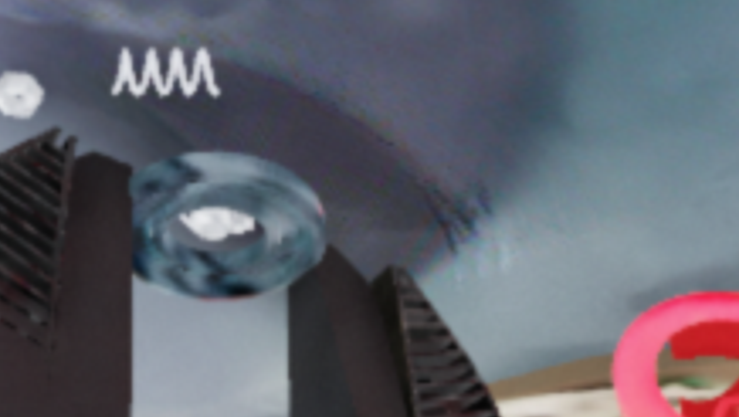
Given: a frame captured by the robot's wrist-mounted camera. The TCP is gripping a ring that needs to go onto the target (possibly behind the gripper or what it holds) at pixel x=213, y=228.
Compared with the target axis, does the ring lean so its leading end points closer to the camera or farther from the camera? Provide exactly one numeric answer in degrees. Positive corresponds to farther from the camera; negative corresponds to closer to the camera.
-1
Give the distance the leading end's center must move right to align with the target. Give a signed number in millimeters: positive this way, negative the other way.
-0.7
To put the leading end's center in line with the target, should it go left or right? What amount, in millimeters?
Left, 0.7 mm
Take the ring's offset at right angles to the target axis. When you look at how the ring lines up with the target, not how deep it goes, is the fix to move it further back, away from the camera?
Yes
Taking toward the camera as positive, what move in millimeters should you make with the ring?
-6.0 mm
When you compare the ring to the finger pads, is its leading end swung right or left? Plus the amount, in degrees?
Can't tell exactly from this view: somewhere between 25° left and 7° right. A closer look or another angle would help.
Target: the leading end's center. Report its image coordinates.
[216, 222]
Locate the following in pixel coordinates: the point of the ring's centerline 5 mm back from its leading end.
[216, 241]
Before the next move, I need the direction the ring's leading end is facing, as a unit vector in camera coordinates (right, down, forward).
[0.04, -0.72, 0.69]
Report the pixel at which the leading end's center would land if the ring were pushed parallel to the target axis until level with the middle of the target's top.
[216, 212]
